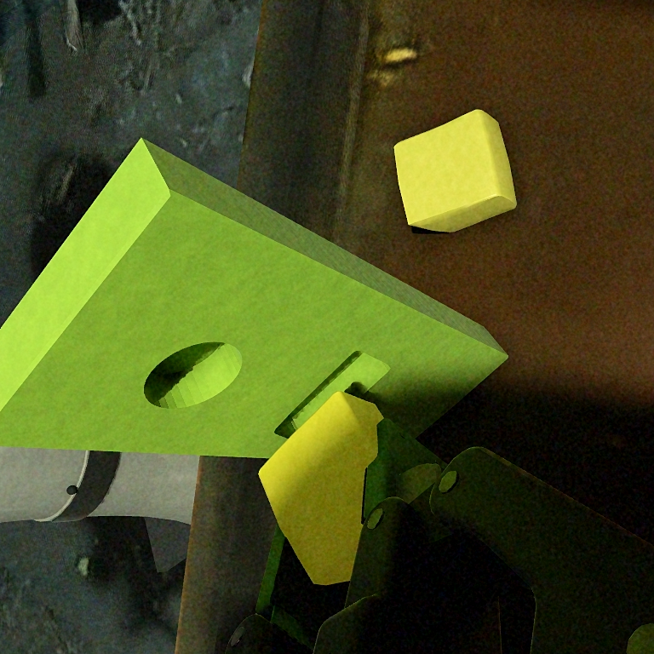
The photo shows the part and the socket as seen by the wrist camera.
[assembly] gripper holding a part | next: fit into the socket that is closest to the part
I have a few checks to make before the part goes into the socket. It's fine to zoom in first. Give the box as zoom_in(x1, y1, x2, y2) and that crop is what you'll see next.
zoom_in(140, 320, 430, 610)
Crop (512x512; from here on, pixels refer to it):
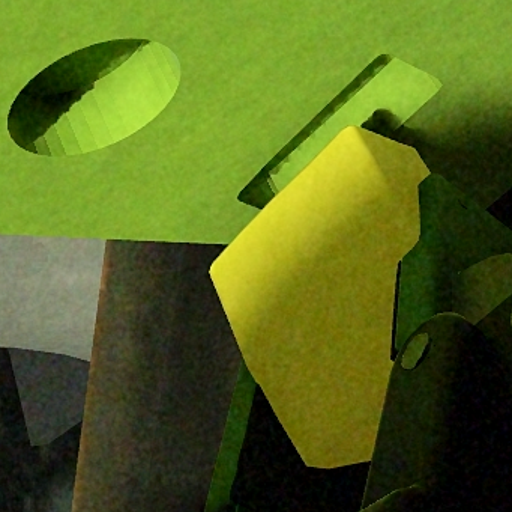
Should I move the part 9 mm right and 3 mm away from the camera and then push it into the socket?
Not yet. Tilt the part's back end 3 deg away from the camera, pivoting on its leading end. Then make that move, and push it straight in.
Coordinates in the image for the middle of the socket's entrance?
(335, 143)
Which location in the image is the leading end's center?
(305, 209)
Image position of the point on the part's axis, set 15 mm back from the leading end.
(349, 289)
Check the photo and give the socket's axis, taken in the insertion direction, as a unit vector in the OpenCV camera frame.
[-0.46, -0.72, 0.53]
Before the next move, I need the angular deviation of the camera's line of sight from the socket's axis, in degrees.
65
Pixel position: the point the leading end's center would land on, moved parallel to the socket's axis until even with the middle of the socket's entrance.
(282, 166)
